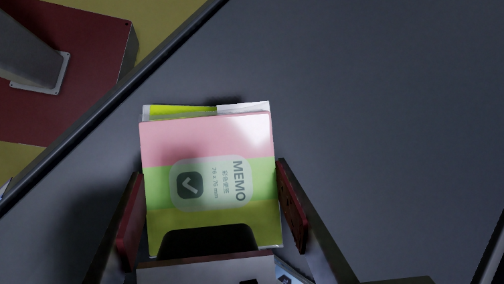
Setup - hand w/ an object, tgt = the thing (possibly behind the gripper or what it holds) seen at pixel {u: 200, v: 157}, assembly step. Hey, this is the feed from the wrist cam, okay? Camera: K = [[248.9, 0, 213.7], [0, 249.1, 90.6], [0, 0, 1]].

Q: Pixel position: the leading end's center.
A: (211, 178)
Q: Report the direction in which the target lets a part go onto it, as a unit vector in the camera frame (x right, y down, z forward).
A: [-0.16, 0.19, 0.97]
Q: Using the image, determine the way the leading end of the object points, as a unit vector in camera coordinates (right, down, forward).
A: [0.00, 0.02, 1.00]
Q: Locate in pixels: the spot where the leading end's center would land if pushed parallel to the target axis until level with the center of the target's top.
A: (205, 172)
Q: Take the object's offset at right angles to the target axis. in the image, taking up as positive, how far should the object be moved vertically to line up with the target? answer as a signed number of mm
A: +11 mm
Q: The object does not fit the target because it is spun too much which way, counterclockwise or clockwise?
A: counterclockwise
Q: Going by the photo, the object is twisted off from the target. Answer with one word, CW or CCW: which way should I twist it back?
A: CW
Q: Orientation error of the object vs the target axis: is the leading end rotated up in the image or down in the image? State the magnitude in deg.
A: 10° up
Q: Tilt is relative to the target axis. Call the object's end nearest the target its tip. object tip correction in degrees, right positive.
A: -9
